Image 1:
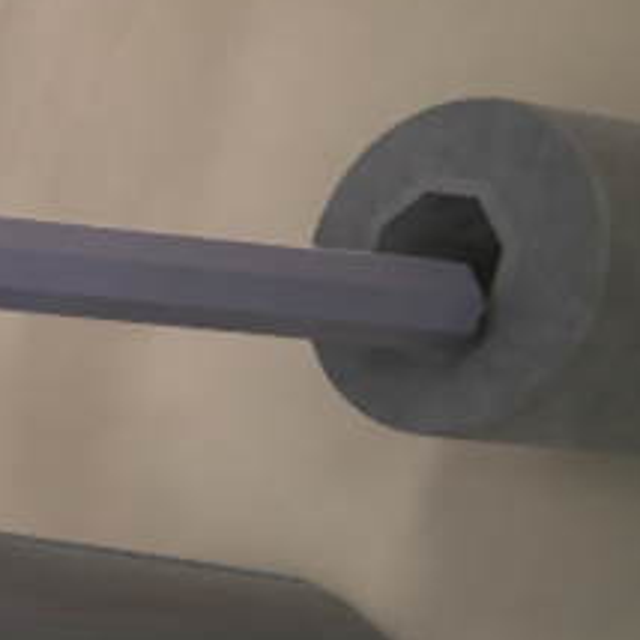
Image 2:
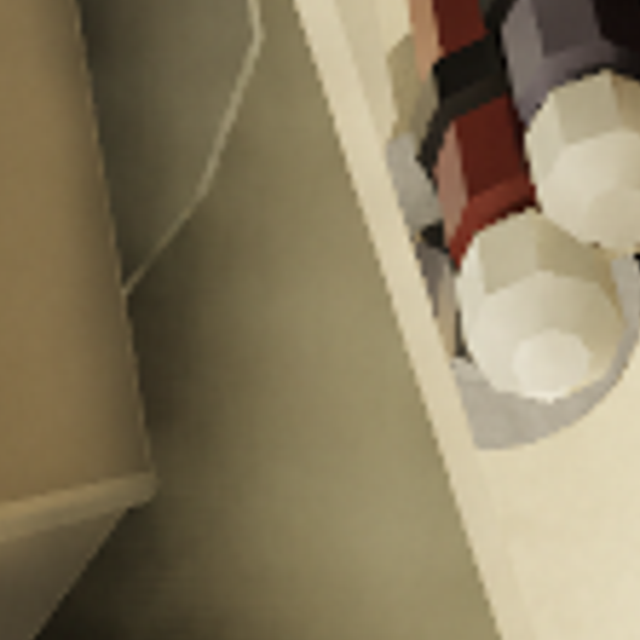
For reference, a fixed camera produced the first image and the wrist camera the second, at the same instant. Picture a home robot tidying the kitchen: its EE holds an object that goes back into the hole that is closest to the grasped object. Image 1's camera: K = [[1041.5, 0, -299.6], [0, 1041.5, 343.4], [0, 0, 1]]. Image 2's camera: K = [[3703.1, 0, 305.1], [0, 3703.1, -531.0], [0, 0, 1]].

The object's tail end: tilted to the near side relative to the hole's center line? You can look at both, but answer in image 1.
No
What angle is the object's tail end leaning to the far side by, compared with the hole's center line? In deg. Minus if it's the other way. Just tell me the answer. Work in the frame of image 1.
4
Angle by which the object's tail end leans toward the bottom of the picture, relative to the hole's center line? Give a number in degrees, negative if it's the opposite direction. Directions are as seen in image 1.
1
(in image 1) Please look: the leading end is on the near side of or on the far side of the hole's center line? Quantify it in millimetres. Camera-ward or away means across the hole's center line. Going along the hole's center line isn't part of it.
4.1 mm to the near side
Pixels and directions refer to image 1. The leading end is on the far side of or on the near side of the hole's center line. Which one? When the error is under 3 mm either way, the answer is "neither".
Near side
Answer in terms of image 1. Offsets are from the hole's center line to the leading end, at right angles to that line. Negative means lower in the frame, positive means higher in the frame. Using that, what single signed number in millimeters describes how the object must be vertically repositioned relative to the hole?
+2.8 mm
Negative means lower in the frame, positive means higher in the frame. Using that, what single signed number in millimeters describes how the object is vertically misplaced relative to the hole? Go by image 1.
-2.8 mm
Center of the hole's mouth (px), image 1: (429, 267)
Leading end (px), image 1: (451, 306)
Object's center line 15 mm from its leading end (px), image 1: (266, 288)
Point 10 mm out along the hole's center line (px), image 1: (320, 252)
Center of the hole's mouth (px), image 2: (475, 286)
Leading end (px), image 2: (410, 281)
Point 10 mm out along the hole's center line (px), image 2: (466, 327)
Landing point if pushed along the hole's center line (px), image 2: (412, 276)
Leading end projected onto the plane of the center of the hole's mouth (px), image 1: (466, 308)
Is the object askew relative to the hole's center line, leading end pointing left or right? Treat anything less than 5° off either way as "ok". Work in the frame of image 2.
ok
